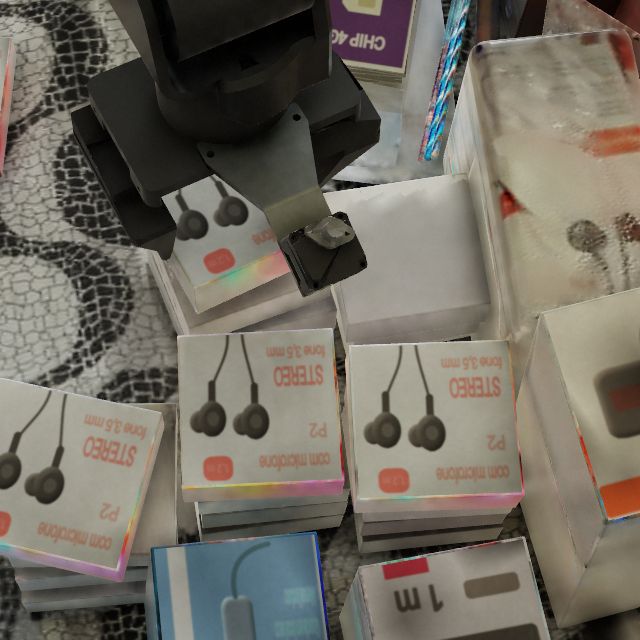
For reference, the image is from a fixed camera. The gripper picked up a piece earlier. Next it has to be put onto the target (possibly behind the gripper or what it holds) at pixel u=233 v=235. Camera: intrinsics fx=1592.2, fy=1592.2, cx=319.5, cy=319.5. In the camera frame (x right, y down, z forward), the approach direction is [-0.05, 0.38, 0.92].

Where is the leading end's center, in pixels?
(233, 223)

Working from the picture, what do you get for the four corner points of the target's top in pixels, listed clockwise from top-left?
(136, 193), (274, 147), (332, 277), (190, 327)

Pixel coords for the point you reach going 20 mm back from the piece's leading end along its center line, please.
(231, 201)

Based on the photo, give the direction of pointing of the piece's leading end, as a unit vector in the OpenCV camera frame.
[0.00, 0.49, 0.87]

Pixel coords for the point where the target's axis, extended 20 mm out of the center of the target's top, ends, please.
(233, 217)

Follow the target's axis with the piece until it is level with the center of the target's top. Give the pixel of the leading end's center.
(233, 235)

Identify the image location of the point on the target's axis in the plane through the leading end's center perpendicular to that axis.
(233, 224)

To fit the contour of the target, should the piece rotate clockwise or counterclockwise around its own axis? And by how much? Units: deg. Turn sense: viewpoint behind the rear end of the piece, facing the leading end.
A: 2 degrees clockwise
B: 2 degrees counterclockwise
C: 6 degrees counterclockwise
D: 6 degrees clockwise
D

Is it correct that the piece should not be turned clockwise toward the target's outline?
No

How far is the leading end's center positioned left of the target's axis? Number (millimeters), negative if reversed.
0.2

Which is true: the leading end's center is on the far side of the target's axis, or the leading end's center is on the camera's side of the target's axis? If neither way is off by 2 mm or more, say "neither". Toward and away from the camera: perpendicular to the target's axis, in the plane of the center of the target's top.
neither

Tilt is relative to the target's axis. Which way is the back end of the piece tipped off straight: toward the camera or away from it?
The back end is tipped away from the camera.

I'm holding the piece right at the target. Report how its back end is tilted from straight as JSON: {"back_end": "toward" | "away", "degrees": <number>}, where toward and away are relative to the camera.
{"back_end": "away", "degrees": 7}

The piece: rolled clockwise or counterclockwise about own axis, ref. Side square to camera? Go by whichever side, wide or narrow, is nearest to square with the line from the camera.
Counterclockwise

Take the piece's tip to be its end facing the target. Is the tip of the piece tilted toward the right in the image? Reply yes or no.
yes

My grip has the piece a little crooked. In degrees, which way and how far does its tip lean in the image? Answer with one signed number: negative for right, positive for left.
-3°

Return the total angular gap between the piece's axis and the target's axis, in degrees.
8 degrees
